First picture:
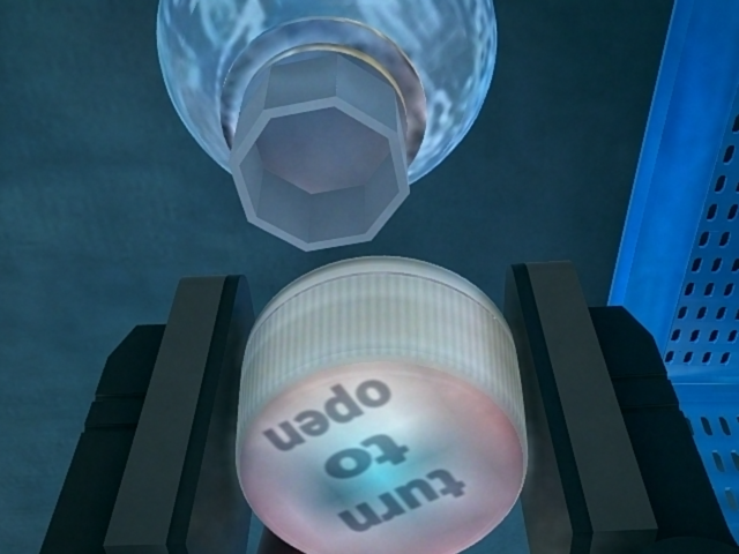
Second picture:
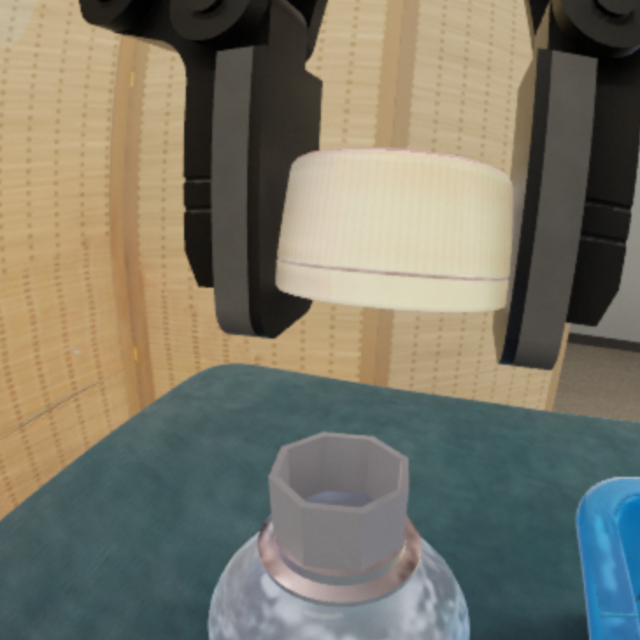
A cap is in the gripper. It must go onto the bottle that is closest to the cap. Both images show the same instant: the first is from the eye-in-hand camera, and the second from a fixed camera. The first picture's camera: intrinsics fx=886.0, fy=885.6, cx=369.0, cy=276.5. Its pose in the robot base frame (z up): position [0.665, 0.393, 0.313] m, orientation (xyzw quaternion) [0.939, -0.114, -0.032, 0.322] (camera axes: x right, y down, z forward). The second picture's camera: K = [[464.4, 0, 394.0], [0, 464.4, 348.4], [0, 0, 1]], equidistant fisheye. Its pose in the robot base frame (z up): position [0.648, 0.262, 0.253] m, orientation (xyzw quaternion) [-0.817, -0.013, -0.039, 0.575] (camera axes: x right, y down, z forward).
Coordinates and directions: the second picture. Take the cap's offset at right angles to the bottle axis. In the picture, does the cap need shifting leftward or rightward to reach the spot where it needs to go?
It needs shifting leftward.
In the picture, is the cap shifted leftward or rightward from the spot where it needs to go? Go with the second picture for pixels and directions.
It's shifted rightward.
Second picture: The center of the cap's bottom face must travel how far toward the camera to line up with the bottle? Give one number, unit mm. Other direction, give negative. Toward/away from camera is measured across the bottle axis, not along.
-7
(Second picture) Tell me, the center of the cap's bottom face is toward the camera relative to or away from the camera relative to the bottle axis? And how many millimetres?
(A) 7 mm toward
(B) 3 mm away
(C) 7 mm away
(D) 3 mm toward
A
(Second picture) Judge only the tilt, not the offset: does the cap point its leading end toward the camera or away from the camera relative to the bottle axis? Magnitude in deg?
Toward, 6°
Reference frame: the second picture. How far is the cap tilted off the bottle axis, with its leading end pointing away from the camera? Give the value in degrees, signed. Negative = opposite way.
-6
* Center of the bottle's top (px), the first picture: [320, 178]
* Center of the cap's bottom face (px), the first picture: [380, 370]
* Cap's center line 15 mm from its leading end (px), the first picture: [381, 463]
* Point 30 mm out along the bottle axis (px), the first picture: [311, 316]
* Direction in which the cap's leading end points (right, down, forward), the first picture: [0.01, -0.53, 0.85]
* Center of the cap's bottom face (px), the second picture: [392, 291]
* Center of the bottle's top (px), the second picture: [341, 467]
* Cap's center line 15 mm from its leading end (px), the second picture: [401, 180]
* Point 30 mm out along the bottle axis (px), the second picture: [347, 300]
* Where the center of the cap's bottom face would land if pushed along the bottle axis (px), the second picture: [376, 493]
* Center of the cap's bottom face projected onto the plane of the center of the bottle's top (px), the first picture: [375, 209]
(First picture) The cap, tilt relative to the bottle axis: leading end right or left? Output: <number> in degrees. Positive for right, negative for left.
1
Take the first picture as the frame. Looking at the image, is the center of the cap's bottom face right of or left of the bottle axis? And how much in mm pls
Right, 8 mm
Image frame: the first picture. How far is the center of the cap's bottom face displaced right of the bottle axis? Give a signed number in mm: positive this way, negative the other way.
8
